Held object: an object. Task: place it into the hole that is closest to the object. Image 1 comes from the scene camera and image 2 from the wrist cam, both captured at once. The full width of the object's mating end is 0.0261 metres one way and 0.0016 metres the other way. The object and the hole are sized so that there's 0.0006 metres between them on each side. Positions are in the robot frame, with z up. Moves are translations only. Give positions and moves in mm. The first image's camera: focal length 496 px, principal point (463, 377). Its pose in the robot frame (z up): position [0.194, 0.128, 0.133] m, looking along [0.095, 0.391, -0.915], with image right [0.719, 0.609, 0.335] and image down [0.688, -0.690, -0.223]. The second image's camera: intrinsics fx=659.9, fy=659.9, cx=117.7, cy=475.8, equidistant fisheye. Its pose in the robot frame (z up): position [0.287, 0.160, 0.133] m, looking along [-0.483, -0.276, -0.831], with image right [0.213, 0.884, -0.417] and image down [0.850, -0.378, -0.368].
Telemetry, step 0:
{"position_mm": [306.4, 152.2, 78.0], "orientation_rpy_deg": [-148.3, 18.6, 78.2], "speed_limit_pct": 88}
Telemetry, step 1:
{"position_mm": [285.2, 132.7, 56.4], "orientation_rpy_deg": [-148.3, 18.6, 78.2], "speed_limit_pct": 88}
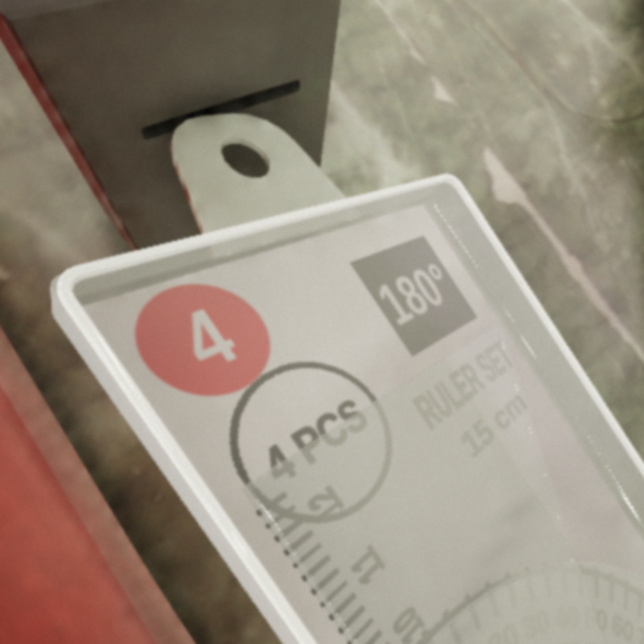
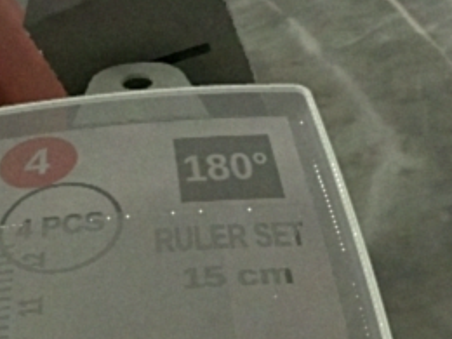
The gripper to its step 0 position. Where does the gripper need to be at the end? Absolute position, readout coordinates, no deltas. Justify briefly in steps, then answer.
Now at [285.2, 132.7, 56.4]
Move by [21.2, 19.5, 21.6]
x: 285.2 + 21.2 = 306.4
y: 132.7 + 19.5 = 152.2
z: 56.4 + 21.6 = 78.0
Answer: [306.4, 152.2, 78.0]
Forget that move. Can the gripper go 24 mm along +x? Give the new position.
[309.2, 132.7, 56.4]
